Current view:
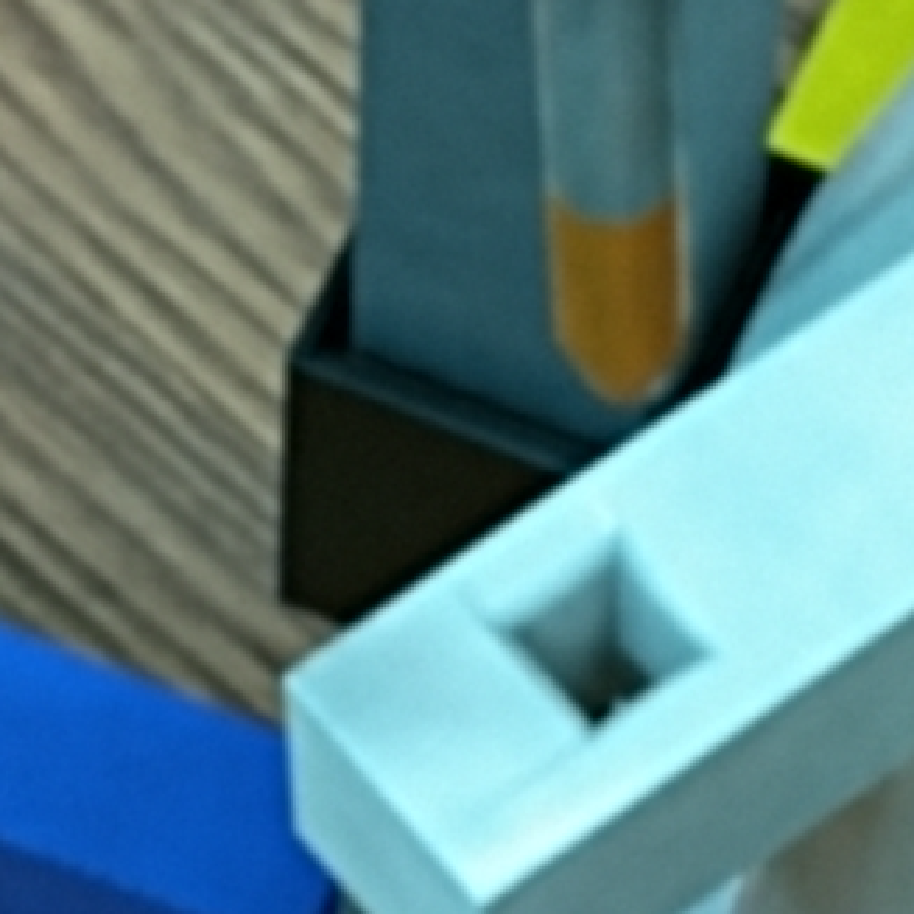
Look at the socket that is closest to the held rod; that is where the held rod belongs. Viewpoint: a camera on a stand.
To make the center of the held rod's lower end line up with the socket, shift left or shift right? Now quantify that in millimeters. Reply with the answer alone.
Left, 1 mm
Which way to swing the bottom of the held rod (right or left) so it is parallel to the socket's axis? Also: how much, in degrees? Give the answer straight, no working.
Left, 2°
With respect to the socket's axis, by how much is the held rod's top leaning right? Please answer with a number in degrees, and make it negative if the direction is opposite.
-2
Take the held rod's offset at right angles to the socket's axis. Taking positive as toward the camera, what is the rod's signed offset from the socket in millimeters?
+3 mm
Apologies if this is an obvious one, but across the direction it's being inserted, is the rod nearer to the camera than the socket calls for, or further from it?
nearer
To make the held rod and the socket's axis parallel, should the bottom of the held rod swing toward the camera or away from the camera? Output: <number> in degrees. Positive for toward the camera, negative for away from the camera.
-7
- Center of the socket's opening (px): [604, 635]
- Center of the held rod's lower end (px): [625, 382]
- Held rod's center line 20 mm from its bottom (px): [607, 74]
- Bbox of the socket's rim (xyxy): [500, 542, 709, 728]
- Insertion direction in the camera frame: [0.00, 0.45, 0.89]
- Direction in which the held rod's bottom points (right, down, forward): [0.04, 0.56, 0.83]
